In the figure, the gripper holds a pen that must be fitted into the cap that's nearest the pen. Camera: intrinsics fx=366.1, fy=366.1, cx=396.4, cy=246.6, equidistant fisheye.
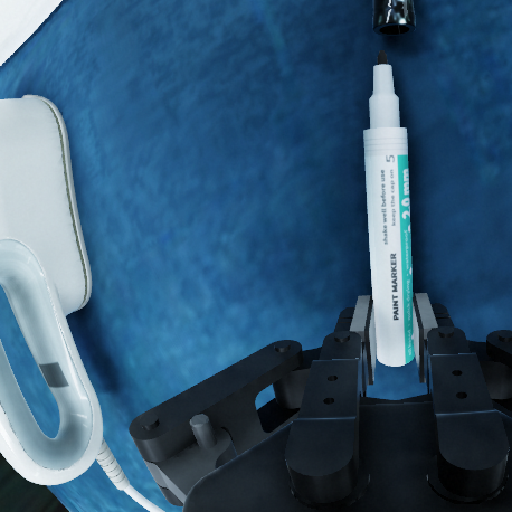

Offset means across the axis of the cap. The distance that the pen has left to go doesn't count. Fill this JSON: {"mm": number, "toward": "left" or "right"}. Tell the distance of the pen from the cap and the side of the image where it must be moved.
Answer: {"mm": 5, "toward": "right"}

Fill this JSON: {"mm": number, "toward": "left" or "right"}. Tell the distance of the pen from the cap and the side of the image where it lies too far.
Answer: {"mm": 5, "toward": "left"}
